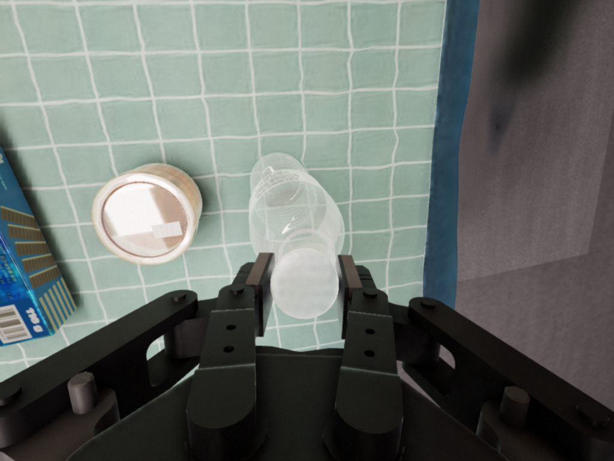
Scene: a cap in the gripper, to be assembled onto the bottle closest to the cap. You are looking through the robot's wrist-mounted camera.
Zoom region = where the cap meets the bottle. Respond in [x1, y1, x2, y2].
[240, 230, 350, 340]
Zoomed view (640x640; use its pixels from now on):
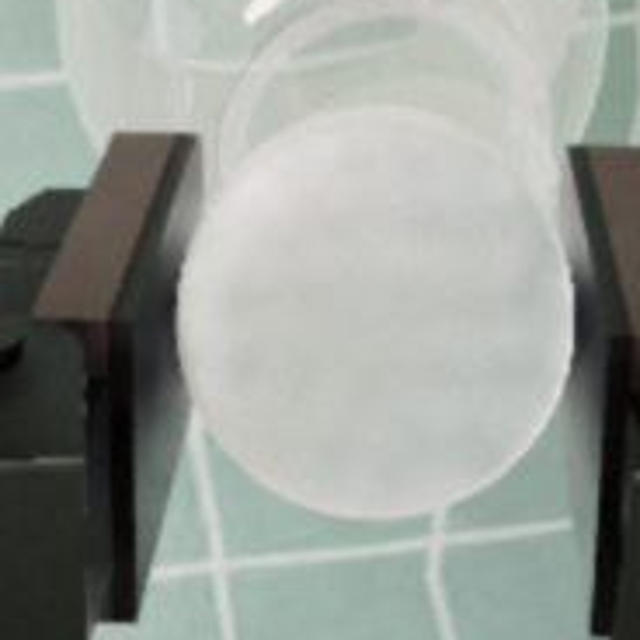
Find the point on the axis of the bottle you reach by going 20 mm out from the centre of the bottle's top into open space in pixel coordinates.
[456, 336]
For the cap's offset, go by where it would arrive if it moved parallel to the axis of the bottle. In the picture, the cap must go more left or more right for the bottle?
More right
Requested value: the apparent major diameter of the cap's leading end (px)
376
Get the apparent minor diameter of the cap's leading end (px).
372
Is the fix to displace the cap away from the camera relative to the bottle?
No
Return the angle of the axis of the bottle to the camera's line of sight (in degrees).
28
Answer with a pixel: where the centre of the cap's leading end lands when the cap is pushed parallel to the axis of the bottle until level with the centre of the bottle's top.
[362, 245]
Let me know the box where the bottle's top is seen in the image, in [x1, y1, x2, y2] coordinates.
[258, 74, 562, 354]
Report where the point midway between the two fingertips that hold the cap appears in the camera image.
[379, 282]
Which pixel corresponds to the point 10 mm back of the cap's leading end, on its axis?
[375, 314]
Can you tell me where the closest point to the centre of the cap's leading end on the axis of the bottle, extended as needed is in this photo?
[428, 261]
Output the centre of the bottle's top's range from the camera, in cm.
16.8 cm
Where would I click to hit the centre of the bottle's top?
[411, 217]
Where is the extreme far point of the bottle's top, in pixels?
[454, 344]
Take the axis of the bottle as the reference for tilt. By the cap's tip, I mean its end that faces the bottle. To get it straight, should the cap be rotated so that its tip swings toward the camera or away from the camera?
Toward the camera
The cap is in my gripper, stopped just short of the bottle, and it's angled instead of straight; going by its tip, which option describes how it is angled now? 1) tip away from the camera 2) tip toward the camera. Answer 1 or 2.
1
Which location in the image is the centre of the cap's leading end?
[376, 290]
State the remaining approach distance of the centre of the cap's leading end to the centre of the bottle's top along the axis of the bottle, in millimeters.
8 mm
